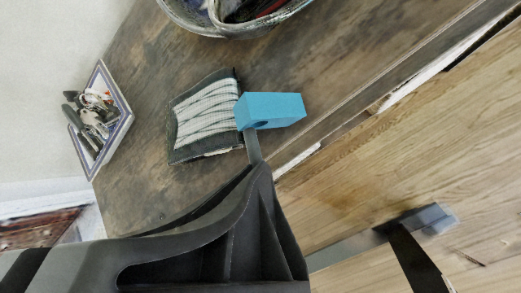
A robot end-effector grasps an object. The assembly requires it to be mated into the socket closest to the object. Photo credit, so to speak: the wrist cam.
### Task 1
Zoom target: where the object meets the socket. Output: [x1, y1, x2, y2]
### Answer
[180, 90, 280, 190]
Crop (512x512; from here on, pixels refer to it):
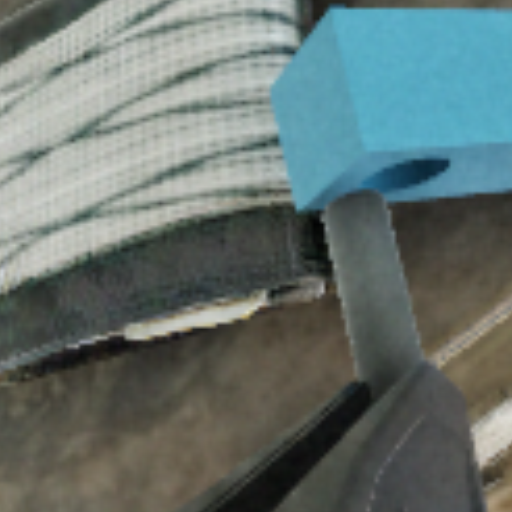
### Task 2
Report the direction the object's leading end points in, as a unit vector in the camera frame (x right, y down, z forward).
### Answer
[-0.23, -0.96, 0.14]
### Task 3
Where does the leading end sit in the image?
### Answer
(351, 197)
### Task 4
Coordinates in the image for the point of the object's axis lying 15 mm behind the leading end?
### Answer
(372, 286)
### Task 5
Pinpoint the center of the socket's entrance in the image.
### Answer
(404, 176)
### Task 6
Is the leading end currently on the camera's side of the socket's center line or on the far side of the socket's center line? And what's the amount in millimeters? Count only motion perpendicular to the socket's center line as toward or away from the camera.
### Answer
Can't tell exactly from this view: probably between 1.0 mm to the far side and 12.0 mm to the far side. I'd look again from closer, or from another side.
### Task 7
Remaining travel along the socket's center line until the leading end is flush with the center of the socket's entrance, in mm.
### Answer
0.4 mm
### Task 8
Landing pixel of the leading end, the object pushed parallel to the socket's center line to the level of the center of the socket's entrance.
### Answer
(351, 195)
